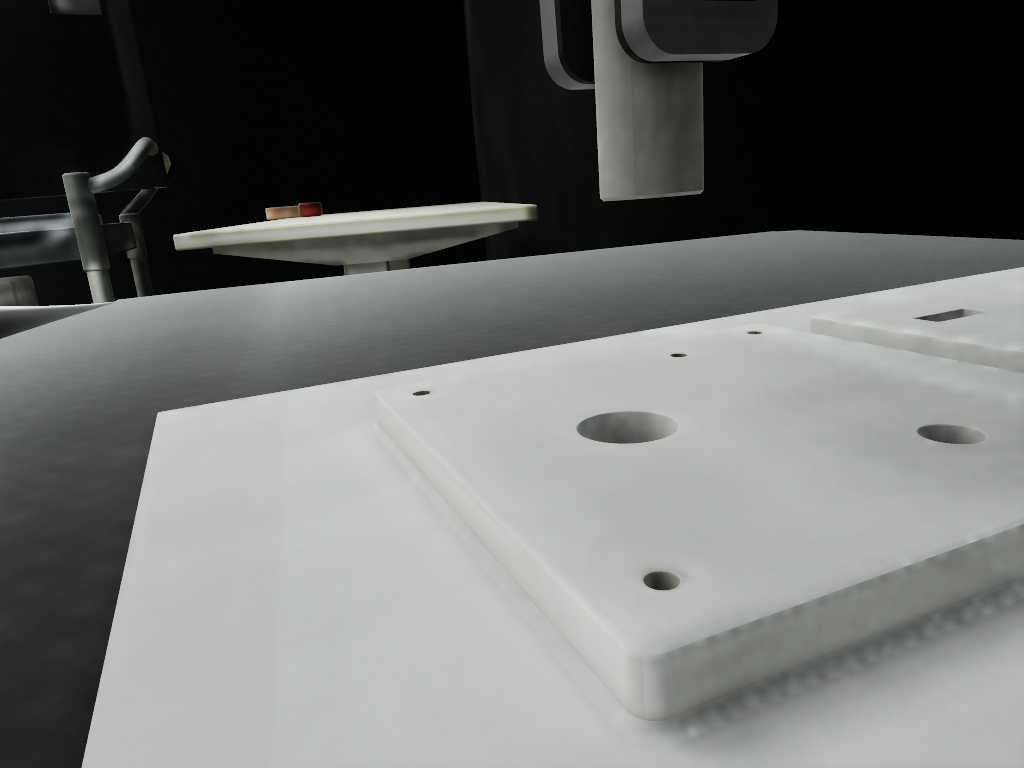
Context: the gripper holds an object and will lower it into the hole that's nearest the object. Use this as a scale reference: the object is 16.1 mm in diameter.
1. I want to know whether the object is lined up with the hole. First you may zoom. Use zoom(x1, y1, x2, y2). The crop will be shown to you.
zoom(300, 0, 870, 570)
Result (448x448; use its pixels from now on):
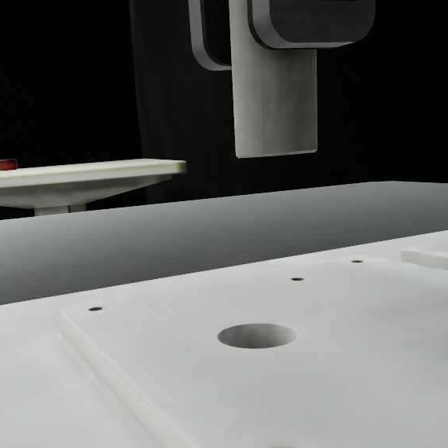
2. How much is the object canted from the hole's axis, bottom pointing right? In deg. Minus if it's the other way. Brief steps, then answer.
Bottom at (276, 155)
10 mm back along its center line: (274, 102)
If it were straight, that would be at (274, 102)
The difference has a component of 0.0 px left
At about 5.21 px/mm, that's 0.0 / 5.21 = 0.0 mm
Its top leans asin(0.0 / 10) = 0° that way
Answer: 0
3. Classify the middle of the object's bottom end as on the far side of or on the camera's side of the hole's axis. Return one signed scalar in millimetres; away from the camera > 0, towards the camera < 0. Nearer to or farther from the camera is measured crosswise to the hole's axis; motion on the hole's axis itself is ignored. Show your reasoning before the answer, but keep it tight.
Bottom at (276, 155), hole at (257, 334)
Gap along the axis ≈ 37.9 mm
Pushed straight in, it lands at (281, 334)
Its miss has a component of 0.3 px towards the camera
Scale that way ≈ 1.47 px/mm
Offset = 0.3 / 1.47 = 0.2 mm
Answer: -0.2
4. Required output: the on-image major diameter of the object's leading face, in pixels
82 px
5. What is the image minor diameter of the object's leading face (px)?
2 px
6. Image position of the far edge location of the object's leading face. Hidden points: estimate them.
(275, 154)
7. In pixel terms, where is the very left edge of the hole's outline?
(217, 335)
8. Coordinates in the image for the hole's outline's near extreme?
(256, 348)
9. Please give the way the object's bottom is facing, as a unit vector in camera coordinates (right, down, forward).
[0.08, 0.97, 0.25]
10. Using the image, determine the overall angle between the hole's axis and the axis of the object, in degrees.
0°
